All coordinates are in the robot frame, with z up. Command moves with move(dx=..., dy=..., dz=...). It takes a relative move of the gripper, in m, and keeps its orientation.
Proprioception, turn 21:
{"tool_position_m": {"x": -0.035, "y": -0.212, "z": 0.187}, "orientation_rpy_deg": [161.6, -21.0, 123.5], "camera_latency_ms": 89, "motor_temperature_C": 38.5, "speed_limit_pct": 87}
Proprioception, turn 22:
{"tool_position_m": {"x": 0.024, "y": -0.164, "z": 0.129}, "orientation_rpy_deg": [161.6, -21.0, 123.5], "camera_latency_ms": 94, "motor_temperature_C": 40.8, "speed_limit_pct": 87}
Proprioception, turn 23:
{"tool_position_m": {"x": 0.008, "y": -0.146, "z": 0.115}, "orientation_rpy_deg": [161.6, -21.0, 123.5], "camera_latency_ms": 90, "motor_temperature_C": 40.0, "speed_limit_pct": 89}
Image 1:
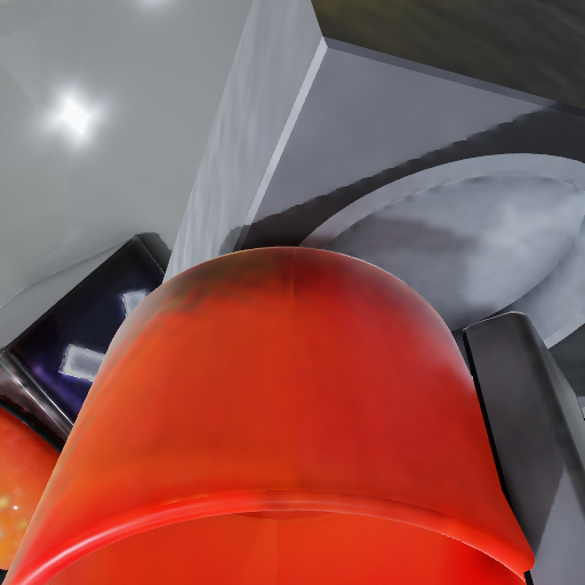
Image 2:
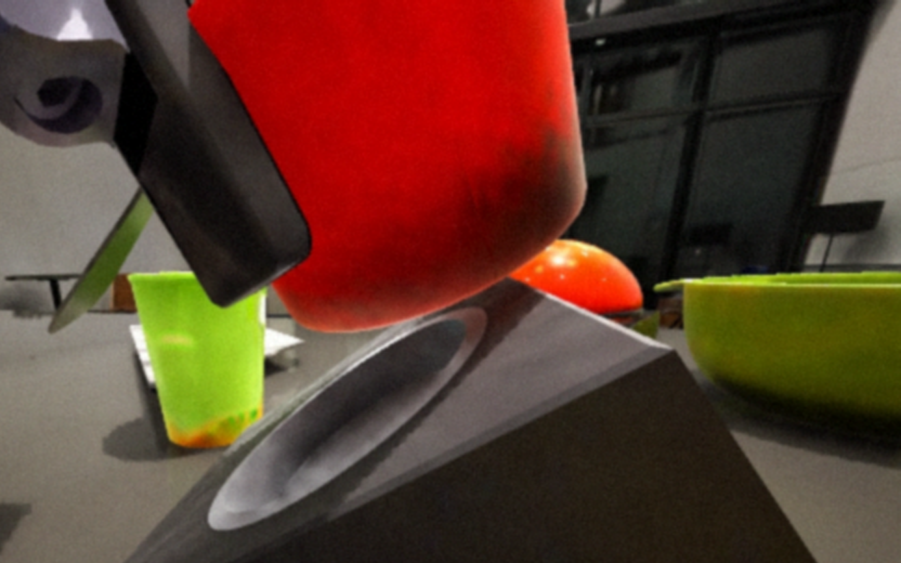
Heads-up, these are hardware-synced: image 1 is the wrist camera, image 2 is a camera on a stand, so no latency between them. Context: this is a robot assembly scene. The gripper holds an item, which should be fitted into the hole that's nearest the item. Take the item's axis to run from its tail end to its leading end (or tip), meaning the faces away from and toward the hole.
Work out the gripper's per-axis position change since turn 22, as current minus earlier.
{"x": -0.016, "y": 0.018, "z": -0.014}
